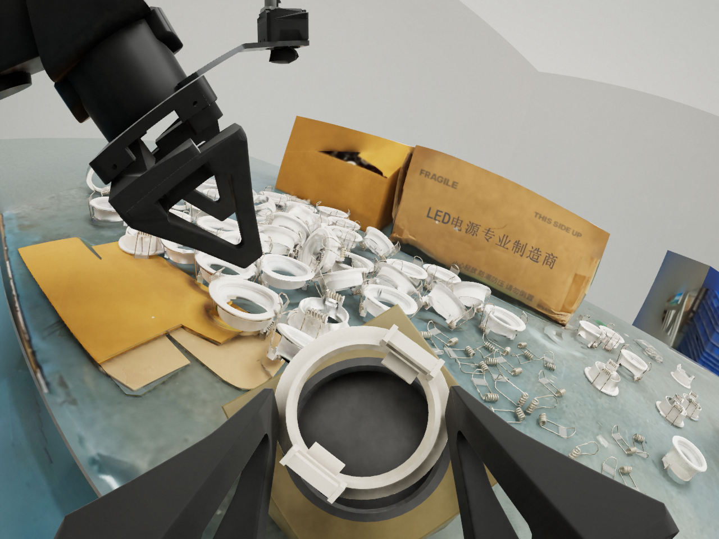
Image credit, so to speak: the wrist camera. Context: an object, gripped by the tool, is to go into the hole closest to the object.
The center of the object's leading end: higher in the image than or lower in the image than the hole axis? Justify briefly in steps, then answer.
Leading end at (362, 413), hole at (367, 439)
Gap along the axis ≈ 22.6 mm
Pushed straight in, it lands at (363, 418)
Its miss has a component of 20.4 px up in the image
Scale that way ≈ 2.4 px/mm
Offset = 20.4 / 2.4 = 8.5 mm
Final answer: Higher
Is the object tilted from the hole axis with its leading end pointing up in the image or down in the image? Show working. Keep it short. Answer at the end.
Leading end at (362, 413)
20 mm back along its center line: (363, 414)
If it were straight, that would be at (362, 406)
The difference has a component of 8.0 px down in the image
At about 3.39 px/mm, that's 8.0 / 3.39 = 2.4 mm
Its back end leans asin(2.4 / 20) = 7° that way, so its leading end points up in the image
Final answer: Up
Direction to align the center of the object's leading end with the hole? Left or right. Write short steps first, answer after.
Leading end at (362, 413), hole at (367, 439)
Gap along the axis ≈ 22.6 mm
Pushed straight in, it lands at (363, 418)
Its miss has a component of 4.2 px left
Scale that way ≈ 2.49 px/mm
Offset = 4.2 / 2.49 = 1.7 mm
Final answer: Right
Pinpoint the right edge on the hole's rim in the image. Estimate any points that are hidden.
(444, 435)
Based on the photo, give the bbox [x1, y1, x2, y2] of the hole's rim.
[289, 365, 444, 513]
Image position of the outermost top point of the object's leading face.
(362, 326)
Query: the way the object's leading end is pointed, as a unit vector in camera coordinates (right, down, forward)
[-0.01, 0.39, 0.92]
